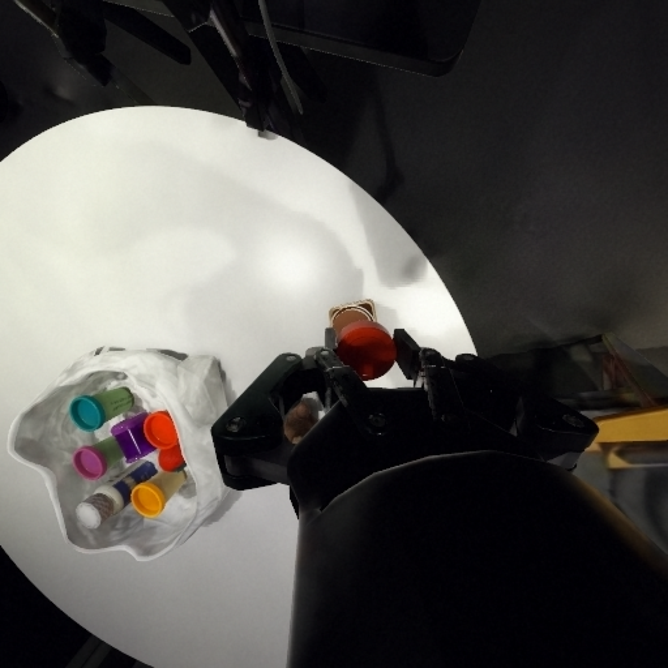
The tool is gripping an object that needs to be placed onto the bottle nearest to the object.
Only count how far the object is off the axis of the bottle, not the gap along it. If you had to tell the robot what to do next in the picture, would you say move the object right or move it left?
I'd say move it left.
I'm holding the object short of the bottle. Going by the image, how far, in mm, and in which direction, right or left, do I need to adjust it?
10 mm, left
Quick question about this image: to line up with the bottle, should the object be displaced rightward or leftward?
It should be displaced leftward.
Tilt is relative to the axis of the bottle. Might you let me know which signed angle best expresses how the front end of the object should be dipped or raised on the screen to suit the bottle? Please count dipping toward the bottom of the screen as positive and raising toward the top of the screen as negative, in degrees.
+15°
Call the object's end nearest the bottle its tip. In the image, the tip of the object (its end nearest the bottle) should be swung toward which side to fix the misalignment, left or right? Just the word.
right
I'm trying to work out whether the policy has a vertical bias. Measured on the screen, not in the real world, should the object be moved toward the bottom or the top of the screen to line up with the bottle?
Top
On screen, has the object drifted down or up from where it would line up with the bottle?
Down
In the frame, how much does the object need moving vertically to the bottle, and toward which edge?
12 mm, toward the top edge
